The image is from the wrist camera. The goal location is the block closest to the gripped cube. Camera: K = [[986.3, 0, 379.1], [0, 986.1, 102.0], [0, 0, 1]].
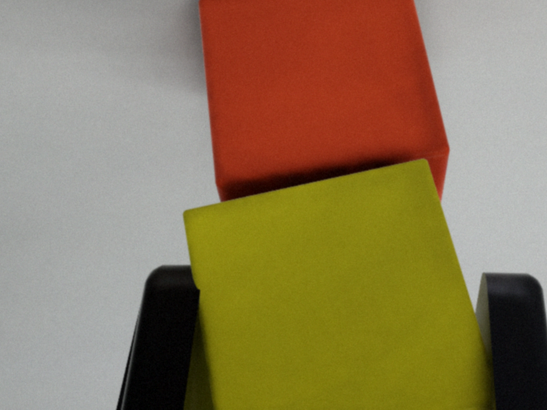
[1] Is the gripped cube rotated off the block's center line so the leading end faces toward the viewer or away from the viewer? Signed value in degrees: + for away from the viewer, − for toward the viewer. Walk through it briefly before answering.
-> Leading end at (312, 234)
20 mm back along its center line: (346, 384)
If it were straight, that would be at (337, 386)
The difference has a component of 0.4 px away from the viewer
At about 2.34 px/mm, that's 0.4 / 2.34 = 0.2 mm
Its tail end leans asin(0.2 / 20) = 1° that way, so its leading end points toward the viewer
Answer: -1

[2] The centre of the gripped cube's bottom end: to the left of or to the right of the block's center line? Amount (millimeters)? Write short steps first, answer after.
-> Leading end at (312, 234), block at (337, 220)
Gap along the axis ≈ 3.6 mm
Pushed straight on, it lands at (308, 209)
Its miss has a component of 27.4 px to the left
Scale that way ≈ 7.48 px/mm
Offset = 27.4 / 7.48 = 3.7 mm
Answer: left, 3.7 mm

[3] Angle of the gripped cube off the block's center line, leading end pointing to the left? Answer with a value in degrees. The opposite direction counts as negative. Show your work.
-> Leading end at (312, 234)
20 mm back along its center line: (346, 384)
If it were straight, that would be at (337, 386)
The difference has a component of 9.9 px to the right
At about 8.4 px/mm, that's 9.9 / 8.4 = 1.2 mm
Its tail end leans asin(1.2 / 20) = 3° that way, so its leading end points to the left
Answer: 3

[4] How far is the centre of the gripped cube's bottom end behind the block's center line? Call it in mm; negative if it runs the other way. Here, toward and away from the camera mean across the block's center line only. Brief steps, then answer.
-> Leading end at (312, 234), block at (337, 220)
Gap along the axis ≈ 3.6 mm
Pushed straight on, it lands at (308, 209)
Its miss has a component of 16.3 px toward the viewer
Scale that way ≈ 3.19 px/mm
Offset = 16.3 / 3.19 = 5.1 mm
Answer: -5.1

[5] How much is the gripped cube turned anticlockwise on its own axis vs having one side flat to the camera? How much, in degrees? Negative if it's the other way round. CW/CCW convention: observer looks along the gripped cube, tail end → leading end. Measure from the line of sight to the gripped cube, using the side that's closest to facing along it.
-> -3

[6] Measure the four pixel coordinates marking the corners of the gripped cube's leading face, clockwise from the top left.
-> (181, 208), (427, 155), (415, 254), (215, 300)

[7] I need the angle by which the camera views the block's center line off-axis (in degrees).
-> 65°
